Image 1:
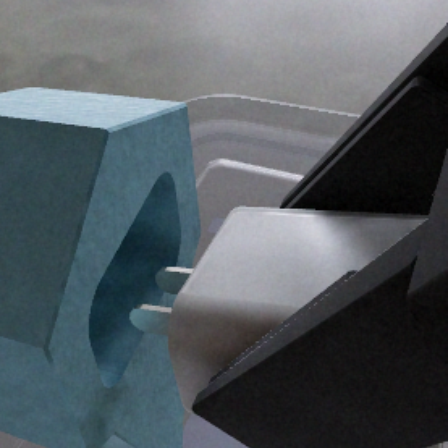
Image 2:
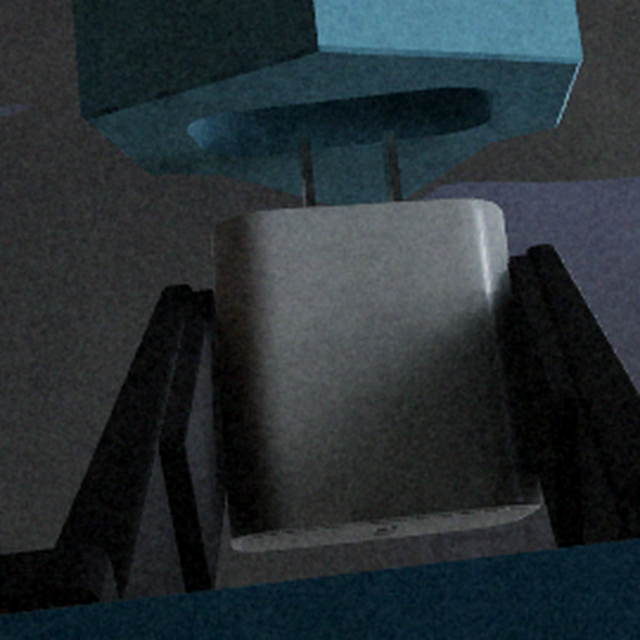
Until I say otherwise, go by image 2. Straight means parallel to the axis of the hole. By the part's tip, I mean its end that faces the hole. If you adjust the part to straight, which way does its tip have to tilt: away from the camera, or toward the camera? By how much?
Toward the camera, 9 degrees

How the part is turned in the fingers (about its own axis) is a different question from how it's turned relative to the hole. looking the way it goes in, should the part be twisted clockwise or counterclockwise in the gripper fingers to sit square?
counterclockwise

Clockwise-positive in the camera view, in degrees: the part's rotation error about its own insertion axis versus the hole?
10°

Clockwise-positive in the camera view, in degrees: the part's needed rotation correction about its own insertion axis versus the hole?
-10°

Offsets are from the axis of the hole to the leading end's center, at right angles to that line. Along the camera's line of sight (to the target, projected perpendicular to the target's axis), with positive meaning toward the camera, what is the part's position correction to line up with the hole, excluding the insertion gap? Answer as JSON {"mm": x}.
{"mm": 6}

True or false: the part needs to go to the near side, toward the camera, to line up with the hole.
True
